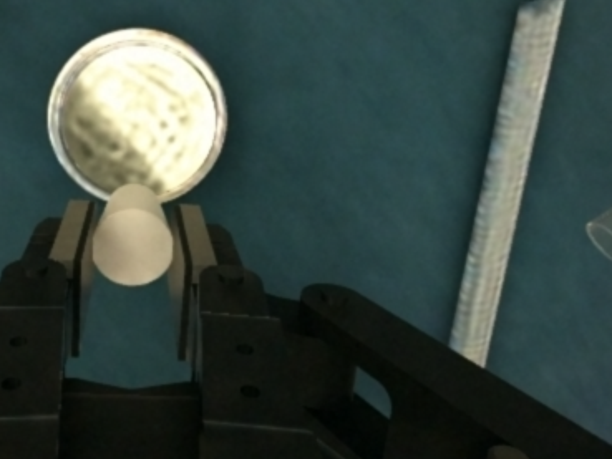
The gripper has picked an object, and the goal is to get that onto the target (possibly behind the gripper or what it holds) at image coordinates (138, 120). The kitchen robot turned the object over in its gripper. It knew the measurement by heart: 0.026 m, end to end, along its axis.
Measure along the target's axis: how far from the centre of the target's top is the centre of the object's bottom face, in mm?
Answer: Hard to tell when looking along the axis: about 15 to 37 mm. A look from the side would help.

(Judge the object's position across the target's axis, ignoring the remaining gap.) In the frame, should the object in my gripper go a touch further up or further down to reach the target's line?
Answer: up

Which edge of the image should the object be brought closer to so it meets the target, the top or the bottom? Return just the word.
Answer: top

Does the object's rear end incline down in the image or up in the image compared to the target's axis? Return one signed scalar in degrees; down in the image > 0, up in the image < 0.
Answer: +7.0

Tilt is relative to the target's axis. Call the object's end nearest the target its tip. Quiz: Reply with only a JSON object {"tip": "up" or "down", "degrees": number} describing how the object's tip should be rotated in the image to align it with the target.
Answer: {"tip": "down", "degrees": 7.0}

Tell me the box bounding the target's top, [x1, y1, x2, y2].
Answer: [57, 38, 218, 197]

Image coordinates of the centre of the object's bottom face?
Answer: [133, 207]

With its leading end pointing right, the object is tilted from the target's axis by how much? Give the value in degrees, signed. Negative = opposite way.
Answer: +1.2

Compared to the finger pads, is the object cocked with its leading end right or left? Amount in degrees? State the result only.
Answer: 0.1° left
